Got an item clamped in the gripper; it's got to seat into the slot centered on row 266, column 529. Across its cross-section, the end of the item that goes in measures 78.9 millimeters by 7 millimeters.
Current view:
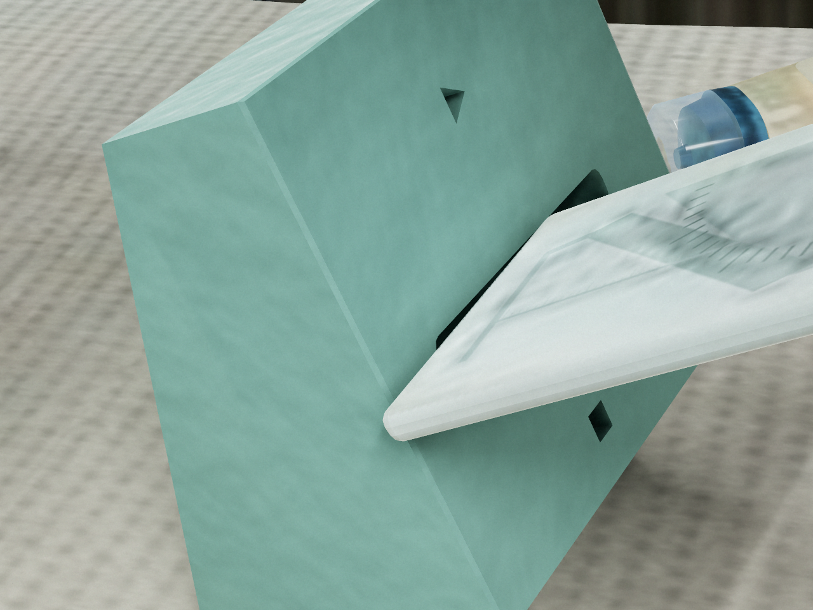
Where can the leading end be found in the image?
x=474, y=322
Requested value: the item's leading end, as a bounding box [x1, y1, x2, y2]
[374, 215, 560, 446]
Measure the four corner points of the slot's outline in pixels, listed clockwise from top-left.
x=596, y=164, x=612, y=201, x=452, y=384, x=431, y=342
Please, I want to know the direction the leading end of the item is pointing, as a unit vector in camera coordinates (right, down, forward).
[-0.71, 0.23, 0.67]
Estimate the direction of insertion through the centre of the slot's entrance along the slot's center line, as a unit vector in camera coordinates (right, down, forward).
[-0.77, 0.14, 0.63]
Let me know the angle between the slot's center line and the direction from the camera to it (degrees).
55 degrees
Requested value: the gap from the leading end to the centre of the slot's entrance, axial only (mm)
4.4 mm
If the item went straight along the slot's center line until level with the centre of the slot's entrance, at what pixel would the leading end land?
x=457, y=325
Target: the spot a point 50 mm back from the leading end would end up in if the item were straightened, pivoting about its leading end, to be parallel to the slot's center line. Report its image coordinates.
x=684, y=285
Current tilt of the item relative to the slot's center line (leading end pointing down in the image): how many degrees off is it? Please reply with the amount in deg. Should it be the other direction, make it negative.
5
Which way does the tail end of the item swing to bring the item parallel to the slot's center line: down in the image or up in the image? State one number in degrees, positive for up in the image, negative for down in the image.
-5
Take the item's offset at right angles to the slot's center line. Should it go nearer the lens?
No
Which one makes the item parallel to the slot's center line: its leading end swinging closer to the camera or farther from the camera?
closer
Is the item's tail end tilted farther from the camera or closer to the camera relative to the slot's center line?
closer
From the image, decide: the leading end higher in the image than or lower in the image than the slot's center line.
lower
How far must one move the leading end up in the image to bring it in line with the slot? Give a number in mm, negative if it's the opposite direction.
9.6
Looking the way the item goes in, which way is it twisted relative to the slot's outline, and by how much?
Counterclockwise, 2°
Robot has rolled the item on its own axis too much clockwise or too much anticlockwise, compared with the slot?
anticlockwise
